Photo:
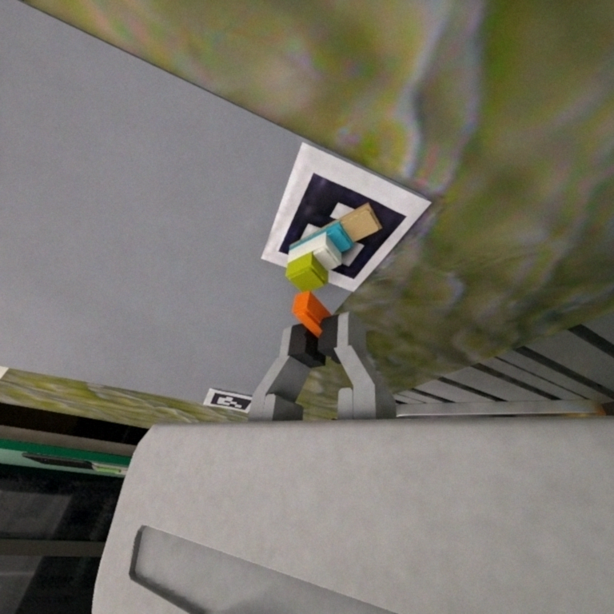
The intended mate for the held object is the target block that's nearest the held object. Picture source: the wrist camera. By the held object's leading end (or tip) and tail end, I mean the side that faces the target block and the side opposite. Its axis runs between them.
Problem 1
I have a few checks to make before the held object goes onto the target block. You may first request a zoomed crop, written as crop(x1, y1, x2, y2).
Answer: crop(260, 240, 360, 340)
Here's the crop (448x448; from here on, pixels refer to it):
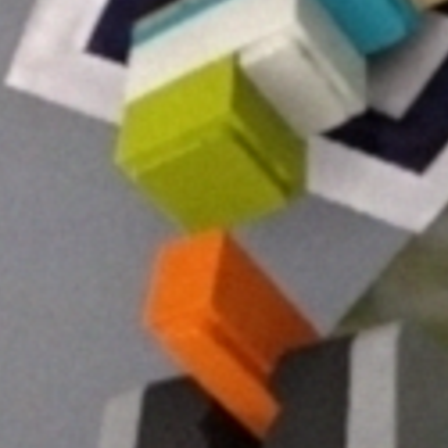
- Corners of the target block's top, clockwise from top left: (124, 176), (226, 129), (295, 205), (196, 245)
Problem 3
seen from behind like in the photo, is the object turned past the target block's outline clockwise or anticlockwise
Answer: clockwise
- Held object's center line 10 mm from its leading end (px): (262, 402)
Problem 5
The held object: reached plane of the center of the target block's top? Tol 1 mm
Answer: No
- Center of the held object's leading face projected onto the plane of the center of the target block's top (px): (278, 219)
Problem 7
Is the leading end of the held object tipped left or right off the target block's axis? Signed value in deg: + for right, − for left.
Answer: +5
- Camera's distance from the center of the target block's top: 13.9 cm
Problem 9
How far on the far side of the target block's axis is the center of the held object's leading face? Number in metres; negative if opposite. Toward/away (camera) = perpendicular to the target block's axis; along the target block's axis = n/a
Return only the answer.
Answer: +0.004
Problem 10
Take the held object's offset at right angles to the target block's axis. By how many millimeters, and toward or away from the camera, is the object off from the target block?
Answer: 4 mm away from the camera.
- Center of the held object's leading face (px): (273, 323)
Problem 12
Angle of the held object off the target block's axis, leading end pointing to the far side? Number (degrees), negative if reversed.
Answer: -1
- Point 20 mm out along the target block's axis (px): (198, 333)
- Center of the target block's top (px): (210, 190)
